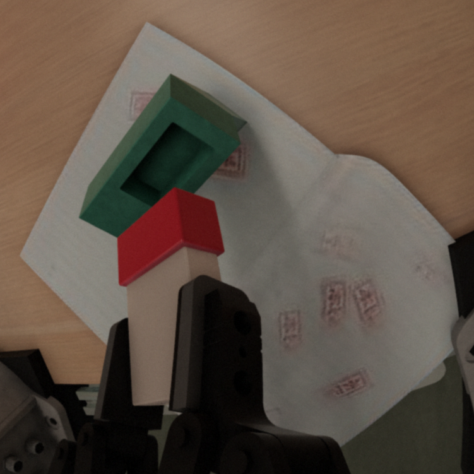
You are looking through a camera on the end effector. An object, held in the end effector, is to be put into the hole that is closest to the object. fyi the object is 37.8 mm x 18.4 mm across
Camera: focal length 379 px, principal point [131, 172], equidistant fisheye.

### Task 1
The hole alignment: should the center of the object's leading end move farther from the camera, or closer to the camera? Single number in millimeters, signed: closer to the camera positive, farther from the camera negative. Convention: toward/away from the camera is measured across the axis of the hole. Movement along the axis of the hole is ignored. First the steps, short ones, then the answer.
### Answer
Leading end at [163, 220], hole at [165, 169]
Gap along the axis ≈ 32.4 mm
Pushed straight in, it lands at [165, 170]
Its miss has a component of 0.9 px farther from the camera
Scale that way ≈ 1.89 px/mm
Offset = 0.9 / 1.89 = 0.5 mm
Final answer: 0.5
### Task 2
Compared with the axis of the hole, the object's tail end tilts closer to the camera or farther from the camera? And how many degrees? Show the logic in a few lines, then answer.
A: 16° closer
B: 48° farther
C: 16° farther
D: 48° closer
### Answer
If it were straight, the object would be seen about 42° from end-on
It's seen about 58° from end-on
Its tail end leans 58 - 42 = 16° farther from the camera, so its leading end points closer to the camera
Final answer: C
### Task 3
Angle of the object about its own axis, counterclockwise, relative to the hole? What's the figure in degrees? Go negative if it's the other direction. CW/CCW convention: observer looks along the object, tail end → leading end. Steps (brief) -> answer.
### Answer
Across its leading end, its midline runs from [142, 214] to [182, 225]
Matched to the hole, that would run from [142, 214] to [182, 225]
So it's rolled about 0°
Final answer: 0
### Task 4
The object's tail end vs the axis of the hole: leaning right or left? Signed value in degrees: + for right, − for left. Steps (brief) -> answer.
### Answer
Leading end at [163, 220]
30 mm back along its center line: [171, 296]
If it were straight, that would be at [160, 283]
The difference has a component of 12.1 px right
At about 3.11 px/mm, that's 12.1 / 3.11 = 3.9 mm
Its tail end leans asin(3.9 / 30) = 7° that way, so its leading end points left
Final answer: 7
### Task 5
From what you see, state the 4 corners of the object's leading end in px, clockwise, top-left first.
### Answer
[116, 237], [174, 185], [215, 200], [154, 247]
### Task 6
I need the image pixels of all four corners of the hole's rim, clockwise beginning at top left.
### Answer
[172, 121], [215, 149], [159, 211], [118, 188]
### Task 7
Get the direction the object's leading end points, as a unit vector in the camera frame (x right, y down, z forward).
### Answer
[-0.05, -0.77, 0.63]
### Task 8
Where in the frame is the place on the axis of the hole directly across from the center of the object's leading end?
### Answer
[163, 219]
